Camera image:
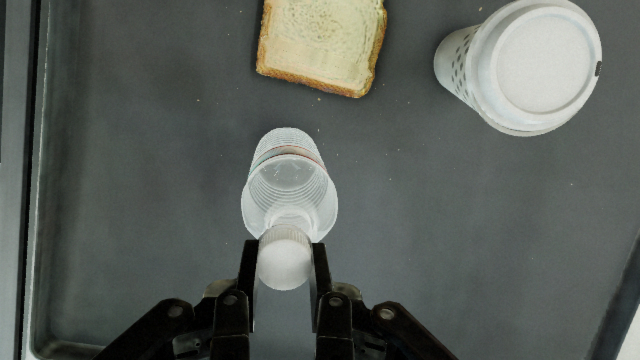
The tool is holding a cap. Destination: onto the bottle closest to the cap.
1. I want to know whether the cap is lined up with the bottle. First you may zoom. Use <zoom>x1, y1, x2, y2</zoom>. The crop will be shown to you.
<zoom>230, 200, 330, 300</zoom>
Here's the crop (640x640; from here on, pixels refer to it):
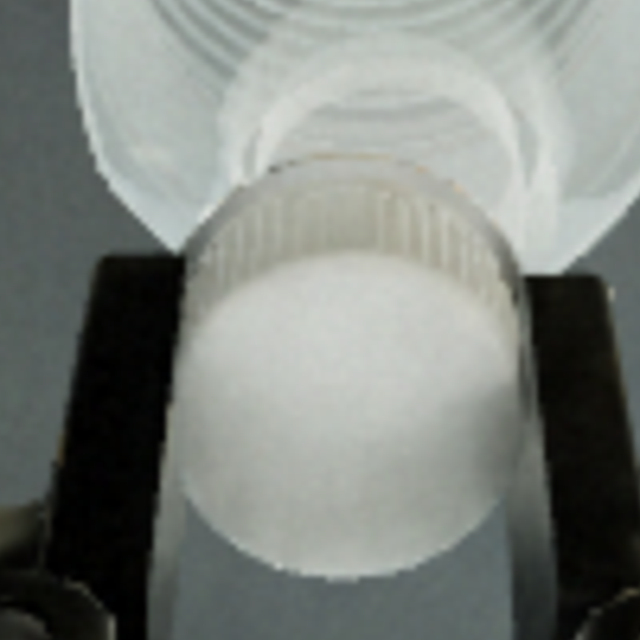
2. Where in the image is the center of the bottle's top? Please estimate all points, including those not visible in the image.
(390, 216)
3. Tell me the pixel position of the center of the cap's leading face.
(346, 317)
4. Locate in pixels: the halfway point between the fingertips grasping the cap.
(348, 362)
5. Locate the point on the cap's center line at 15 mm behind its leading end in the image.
(348, 414)
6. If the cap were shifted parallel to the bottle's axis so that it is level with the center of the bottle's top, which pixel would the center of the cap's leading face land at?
(347, 240)
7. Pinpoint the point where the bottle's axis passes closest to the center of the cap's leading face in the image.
(392, 291)
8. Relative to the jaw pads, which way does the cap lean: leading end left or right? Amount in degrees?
Left, 1.0°
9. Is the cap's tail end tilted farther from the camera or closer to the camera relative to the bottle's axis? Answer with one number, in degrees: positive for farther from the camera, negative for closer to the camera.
1.6
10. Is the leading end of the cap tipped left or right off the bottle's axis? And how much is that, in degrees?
Left, 0.7°
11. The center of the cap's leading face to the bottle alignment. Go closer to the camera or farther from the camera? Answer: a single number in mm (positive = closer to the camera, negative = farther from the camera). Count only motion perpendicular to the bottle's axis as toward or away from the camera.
2
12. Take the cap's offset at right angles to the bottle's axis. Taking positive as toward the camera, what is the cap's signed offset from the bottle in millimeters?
-2 mm
